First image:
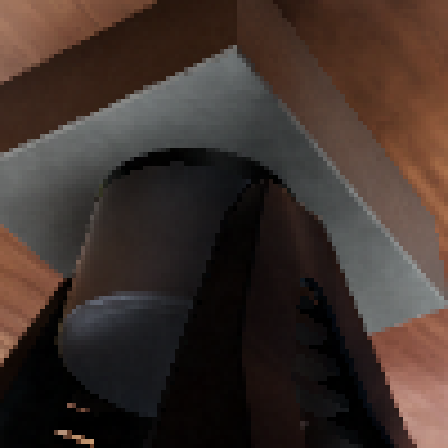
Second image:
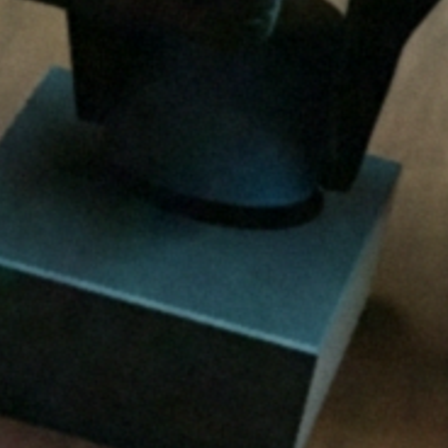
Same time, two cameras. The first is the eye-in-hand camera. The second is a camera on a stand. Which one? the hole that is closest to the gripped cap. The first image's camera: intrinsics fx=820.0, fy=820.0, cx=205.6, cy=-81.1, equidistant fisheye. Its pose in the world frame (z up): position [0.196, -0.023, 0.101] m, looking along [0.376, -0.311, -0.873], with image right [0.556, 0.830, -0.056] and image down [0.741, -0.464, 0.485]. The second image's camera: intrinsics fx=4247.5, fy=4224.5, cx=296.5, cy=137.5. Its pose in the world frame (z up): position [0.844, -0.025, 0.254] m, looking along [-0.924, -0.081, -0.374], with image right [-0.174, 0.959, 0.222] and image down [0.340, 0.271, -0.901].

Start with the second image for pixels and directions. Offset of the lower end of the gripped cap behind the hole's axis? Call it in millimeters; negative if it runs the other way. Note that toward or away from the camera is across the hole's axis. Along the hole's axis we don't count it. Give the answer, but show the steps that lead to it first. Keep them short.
The second image: leading end at (205, 165), hole at (214, 179)
The first image: leading end at (191, 236), hole at (196, 218)
Let g be the gap along the axis, d the offset away from the second image's camera, and s the offset to the right in the second image
s ≈ -1.8 mm
In the second image it looks 1.7 mm out along the axis: 0.92 g + 0.39 d = 1.7
In the first image it looks 3.0 mm out along the axis: 0.77 g - 0.46 d - 0.44 s = 3.0
Solving: g = 2.3 mm, d = -1.0 mm
Answer: -1.0
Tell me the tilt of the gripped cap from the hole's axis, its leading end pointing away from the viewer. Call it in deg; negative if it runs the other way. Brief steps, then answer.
Leading end at (205, 165)
10 mm back along its center line: (220, 101)
If it were straight, that would be at (220, 103)
The difference has a component of 2.4 px away from the viewer
At about 2.55 px/mm, that's 2.4 / 2.55 = 0.9 mm
Its back end leans asin(0.9 / 10) = 5° that way, so its leading end points toward the viewer
Answer: -5
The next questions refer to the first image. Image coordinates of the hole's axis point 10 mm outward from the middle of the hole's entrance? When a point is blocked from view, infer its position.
(192, 267)
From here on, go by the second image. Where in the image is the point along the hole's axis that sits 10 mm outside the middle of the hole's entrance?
(229, 117)
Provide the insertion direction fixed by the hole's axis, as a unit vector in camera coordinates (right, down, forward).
[-0.22, 0.90, 0.37]
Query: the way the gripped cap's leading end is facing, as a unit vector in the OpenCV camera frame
[-0.22, 0.93, 0.29]
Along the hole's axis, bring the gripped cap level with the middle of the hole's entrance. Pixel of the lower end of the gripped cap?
(202, 179)
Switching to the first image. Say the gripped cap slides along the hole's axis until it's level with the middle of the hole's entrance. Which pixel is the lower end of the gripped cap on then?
(192, 226)
